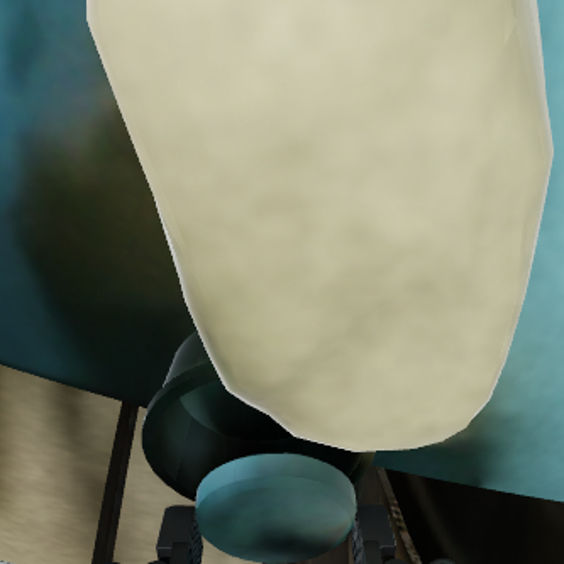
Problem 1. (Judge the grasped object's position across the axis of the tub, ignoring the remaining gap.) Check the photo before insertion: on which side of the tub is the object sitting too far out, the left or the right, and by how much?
The right, 4.8 mm

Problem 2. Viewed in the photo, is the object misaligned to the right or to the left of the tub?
Right

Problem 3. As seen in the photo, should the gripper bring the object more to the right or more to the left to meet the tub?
It should bring it more to the left.

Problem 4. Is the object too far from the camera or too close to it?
Too close to the camera, by 4.4 mm.
